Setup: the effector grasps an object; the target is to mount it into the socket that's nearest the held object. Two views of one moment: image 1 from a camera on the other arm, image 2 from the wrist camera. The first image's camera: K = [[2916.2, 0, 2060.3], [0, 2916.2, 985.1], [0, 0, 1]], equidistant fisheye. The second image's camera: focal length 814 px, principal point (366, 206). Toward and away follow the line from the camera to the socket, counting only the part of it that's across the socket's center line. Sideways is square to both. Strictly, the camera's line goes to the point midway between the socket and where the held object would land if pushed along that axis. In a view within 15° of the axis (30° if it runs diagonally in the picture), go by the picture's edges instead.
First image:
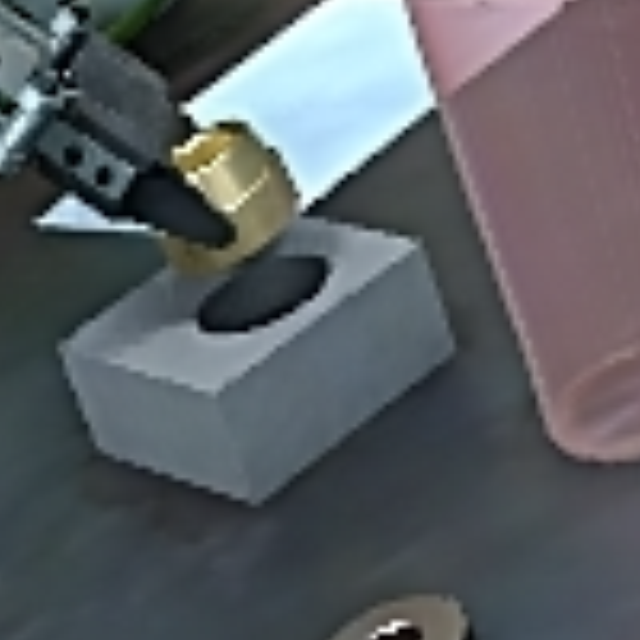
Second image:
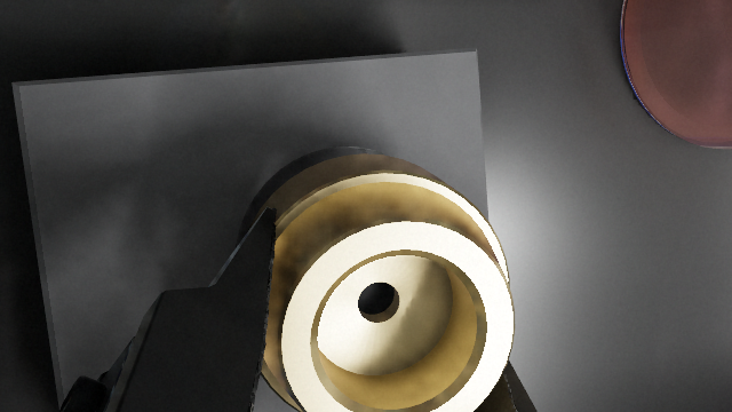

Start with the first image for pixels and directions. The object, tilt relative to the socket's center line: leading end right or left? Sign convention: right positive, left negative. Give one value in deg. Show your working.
Leading end at (238, 234)
20 mm back along its center line: (206, 174)
If it were straight, that would be at (217, 170)
The difference has a component of 11.4 px left
At about 3.64 px/mm, that's 11.4 / 3.64 = 3.1 mm
Its rear end leans asin(3.1 / 20) = 9° that way, so its leading end points right
Answer: 9

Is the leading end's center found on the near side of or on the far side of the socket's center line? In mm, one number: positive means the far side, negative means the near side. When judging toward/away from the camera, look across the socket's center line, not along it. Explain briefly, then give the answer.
The first image: leading end at (238, 234), socket at (262, 294)
The second image: leading end at (361, 274), socket at (346, 257)
Let g be the gap along the axis, d the offset away from the first image's camera, and s the offset to the right in the first image
s ≈ -0.8 mm
In the first image it looks 18.0 mm out along the axis: 0.92 g + 0.4 d = 18.0
In the second image it looks 3.5 mm out along the axis: 0.33 g - 0.94 d - 0.13 s = 3.5
Solving: g = 18.3 mm, d = 2.8 mm
Answer: 2.8
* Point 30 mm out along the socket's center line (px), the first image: (230, 199)
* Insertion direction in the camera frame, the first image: [-0.02, 0.72, 0.70]
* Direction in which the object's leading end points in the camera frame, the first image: [0.14, 0.67, 0.73]
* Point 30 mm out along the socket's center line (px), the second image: (401, 289)
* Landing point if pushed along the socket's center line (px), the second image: (331, 256)
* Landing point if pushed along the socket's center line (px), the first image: (258, 291)
